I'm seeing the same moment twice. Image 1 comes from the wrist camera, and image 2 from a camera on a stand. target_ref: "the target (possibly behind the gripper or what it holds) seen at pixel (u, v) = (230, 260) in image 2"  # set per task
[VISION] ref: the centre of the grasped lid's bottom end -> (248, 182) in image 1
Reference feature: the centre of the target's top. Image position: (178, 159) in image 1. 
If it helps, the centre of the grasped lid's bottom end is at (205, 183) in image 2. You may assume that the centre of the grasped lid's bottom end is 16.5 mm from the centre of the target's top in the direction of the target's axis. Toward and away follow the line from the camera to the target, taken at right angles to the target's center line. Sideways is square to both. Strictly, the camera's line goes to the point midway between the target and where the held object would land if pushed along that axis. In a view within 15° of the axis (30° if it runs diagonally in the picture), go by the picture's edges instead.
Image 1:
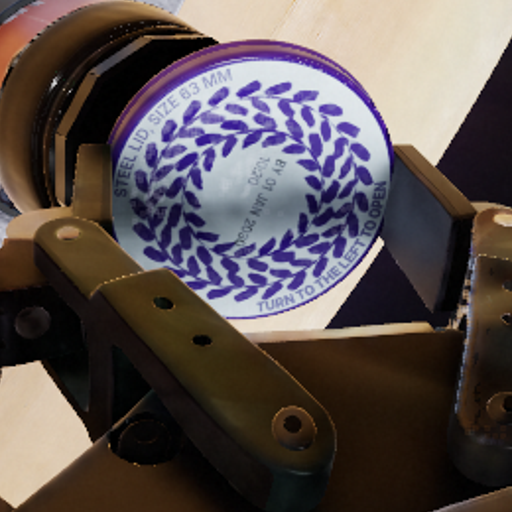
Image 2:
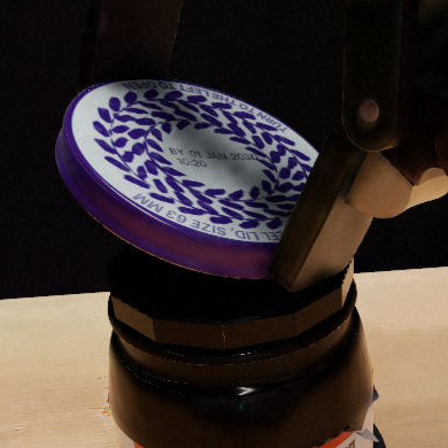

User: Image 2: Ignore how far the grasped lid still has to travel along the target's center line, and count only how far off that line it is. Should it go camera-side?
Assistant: Yes.

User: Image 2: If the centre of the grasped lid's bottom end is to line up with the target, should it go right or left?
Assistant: Right

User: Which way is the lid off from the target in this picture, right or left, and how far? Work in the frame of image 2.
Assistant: Left, 3.9 mm

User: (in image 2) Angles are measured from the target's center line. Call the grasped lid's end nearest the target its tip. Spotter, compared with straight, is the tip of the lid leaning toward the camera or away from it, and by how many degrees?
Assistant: Away from the camera, 13°

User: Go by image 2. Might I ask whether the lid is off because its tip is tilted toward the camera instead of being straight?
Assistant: No

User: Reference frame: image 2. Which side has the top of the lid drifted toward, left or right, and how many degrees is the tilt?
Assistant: Right, 21°

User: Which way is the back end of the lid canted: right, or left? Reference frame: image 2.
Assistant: It's canted right.
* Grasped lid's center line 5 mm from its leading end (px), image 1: (252, 192)
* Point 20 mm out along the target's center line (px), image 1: (224, 182)
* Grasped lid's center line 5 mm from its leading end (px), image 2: (211, 165)
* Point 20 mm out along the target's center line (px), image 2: (222, 180)
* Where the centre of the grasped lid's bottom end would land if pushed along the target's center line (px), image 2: (213, 246)
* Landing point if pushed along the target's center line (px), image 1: (210, 164)
